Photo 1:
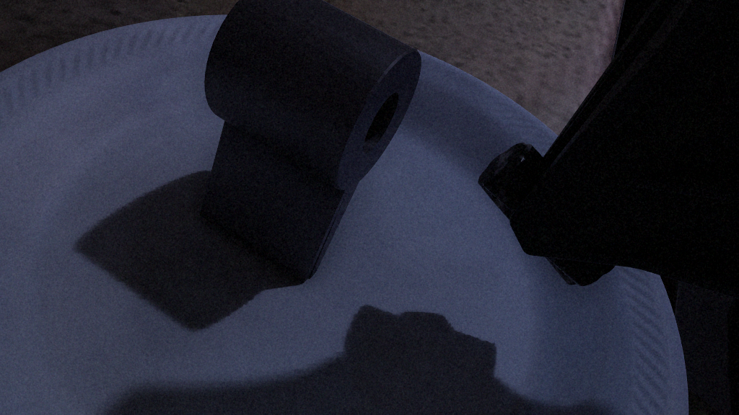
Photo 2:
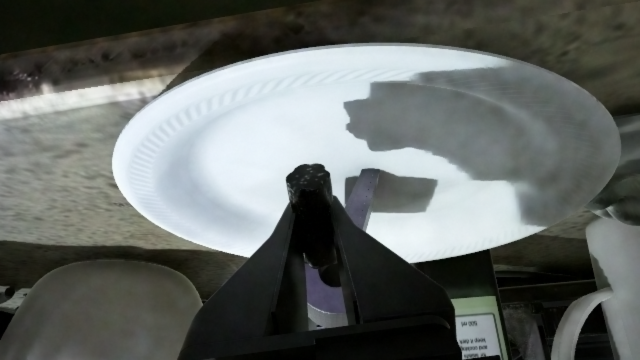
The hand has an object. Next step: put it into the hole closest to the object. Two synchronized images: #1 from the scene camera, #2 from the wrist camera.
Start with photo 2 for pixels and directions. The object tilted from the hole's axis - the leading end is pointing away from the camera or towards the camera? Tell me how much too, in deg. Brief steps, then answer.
If it were straight, the object would be seen about 17° from end-on
It's seen about 45° from end-on
Its back end leans 45 - 17 = 28° away from the camera, so its leading end points towards the camera
So: 28° towards

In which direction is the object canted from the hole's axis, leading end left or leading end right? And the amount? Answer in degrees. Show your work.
Leading end at [320, 254]
30 mm back along its center line: [310, 193]
If it were straight, that would be at [318, 227]
The difference has a component of 6.1 px left
At about 2.95 px/mm, that's 6.1 / 2.95 = 2.1 mm
Its back end leans asin(2.1 / 30) = 4° that way, so its leading end points right
So: 4° right

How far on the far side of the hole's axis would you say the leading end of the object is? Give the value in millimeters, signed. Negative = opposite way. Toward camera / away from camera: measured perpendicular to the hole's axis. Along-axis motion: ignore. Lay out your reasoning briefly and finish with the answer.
Photo 2: leading end at [320, 254], hole at [336, 268]
Photo 1: leading end at [502, 162], hole at [381, 123]
Let g be the gap along the axis, d the offset away from photo 2's camera, and s the offset to the right in photo 2
s ≈ -6.2 mm
In photo 2 it looks 5.2 mm out along the axis: 0.27 g + 0.96 d + 0.05 s = 5.2
In photo 1 it looks 30.9 mm out along the axis: 0.97 g + 0.17 d - 0.19 s = 30.9
Solving: g = 31.2 mm, d = -3.0 mm
So: -3.0

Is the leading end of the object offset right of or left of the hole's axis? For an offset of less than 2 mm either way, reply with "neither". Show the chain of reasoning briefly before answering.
Leading end at [320, 254], hole at [336, 268]
Gap along the axis ≈ 31.3 mm
Pushed straight in, it lands at [322, 275]
Its miss has a component of 13.9 px left
Scale that way ≈ 2.26 px/mm
Offset = 13.9 / 2.26 = 6.2 mm
So: left
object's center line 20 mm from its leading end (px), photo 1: [551, 218]
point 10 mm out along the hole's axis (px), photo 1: [414, 142]
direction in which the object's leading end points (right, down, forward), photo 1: [-0.68, -0.70, -0.22]
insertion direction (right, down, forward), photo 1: [-0.84, -0.51, 0.20]
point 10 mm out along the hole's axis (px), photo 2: [336, 261]
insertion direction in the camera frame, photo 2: [0.03, 0.43, 0.90]
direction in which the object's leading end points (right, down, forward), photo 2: [0.12, 0.79, 0.60]
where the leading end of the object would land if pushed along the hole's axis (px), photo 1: [395, 103]
